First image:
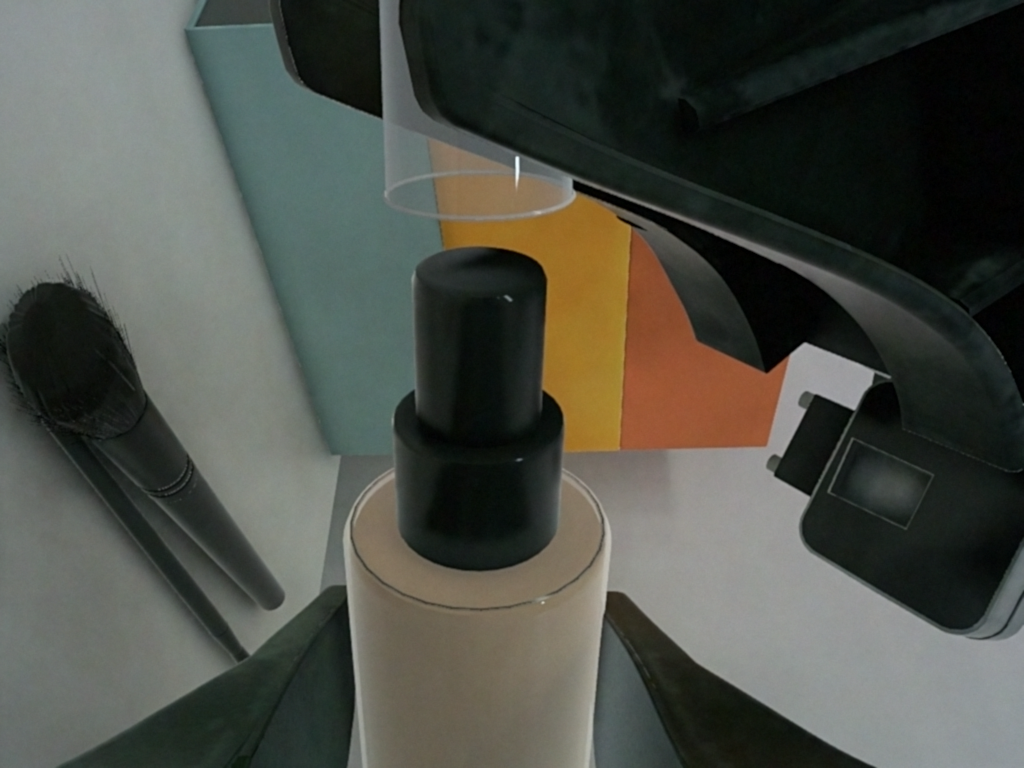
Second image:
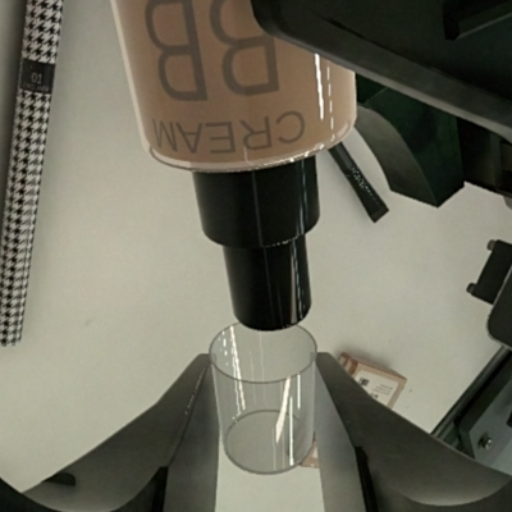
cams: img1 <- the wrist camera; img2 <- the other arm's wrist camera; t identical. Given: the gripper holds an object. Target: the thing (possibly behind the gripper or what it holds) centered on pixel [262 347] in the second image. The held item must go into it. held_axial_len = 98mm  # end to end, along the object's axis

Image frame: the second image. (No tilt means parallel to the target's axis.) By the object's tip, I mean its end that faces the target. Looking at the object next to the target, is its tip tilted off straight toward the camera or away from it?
Its tip is tilted off away from the camera.

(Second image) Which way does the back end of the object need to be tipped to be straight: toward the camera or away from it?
The back end needs to be tipped away from the camera.

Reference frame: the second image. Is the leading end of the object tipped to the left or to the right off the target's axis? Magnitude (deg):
4 degrees right

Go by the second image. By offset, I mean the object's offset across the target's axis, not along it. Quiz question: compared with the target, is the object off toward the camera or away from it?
Away from it

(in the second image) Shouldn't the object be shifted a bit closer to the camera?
Yes

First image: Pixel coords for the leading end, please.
(480,267)

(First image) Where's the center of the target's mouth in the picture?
(479,195)

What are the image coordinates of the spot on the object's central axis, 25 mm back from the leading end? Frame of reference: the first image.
(478,442)

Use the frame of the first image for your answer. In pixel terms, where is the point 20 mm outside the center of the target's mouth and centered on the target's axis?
(481,350)

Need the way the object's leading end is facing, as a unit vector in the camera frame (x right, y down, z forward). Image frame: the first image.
[0.02, -0.86, -0.50]

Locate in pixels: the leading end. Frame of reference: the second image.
(272,310)

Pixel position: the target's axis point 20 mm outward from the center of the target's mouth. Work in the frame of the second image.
(258,263)

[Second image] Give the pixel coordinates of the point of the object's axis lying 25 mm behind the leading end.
(258,199)

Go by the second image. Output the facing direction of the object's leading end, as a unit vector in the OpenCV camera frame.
[0.13, 0.88, 0.46]

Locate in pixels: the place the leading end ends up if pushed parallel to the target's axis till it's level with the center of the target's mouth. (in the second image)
(274,342)

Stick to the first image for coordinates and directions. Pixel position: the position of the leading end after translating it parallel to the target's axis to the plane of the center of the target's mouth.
(479,201)
